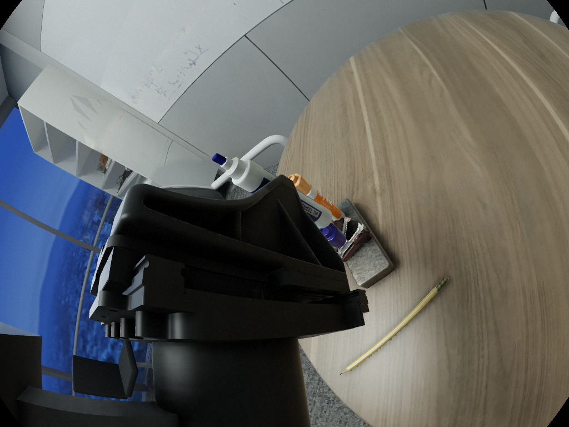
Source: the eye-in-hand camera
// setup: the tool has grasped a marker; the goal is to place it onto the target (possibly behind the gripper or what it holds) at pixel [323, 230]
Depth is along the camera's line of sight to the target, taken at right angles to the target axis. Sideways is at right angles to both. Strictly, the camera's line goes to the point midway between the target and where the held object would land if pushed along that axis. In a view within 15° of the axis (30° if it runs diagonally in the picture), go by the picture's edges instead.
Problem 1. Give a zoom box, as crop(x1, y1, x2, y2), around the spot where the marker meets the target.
crop(260, 180, 360, 280)
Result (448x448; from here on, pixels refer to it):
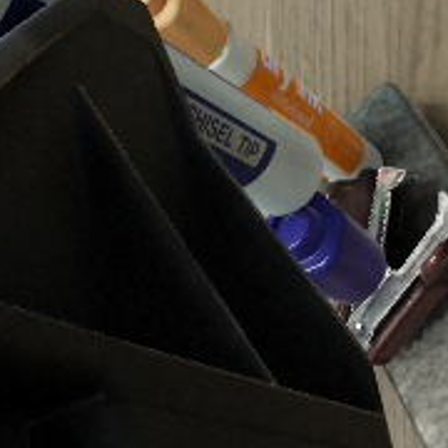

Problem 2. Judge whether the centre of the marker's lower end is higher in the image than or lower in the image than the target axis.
Higher

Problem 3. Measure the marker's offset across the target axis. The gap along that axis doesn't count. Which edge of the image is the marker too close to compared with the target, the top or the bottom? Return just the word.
top

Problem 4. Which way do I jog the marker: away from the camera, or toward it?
toward

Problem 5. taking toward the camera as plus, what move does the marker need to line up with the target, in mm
+4.4 mm

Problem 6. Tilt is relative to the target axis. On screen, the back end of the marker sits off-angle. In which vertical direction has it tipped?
Down

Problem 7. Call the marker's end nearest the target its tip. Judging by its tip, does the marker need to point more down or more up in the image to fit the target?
down

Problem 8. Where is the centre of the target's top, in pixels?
(285, 225)

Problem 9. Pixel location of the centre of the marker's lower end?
(285, 172)

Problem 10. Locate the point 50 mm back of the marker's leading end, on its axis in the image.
(114, 73)

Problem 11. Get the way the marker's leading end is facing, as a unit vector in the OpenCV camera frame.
[0.66, 0.33, 0.67]

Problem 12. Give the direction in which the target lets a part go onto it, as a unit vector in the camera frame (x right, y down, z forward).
[0.63, 0.38, 0.67]

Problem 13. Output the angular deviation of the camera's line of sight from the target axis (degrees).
37°

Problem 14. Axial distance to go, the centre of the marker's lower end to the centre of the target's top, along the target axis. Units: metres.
0.0036 m

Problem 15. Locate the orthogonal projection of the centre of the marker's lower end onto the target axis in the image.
(275, 218)

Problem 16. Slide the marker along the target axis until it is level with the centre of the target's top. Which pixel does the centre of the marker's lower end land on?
(295, 179)
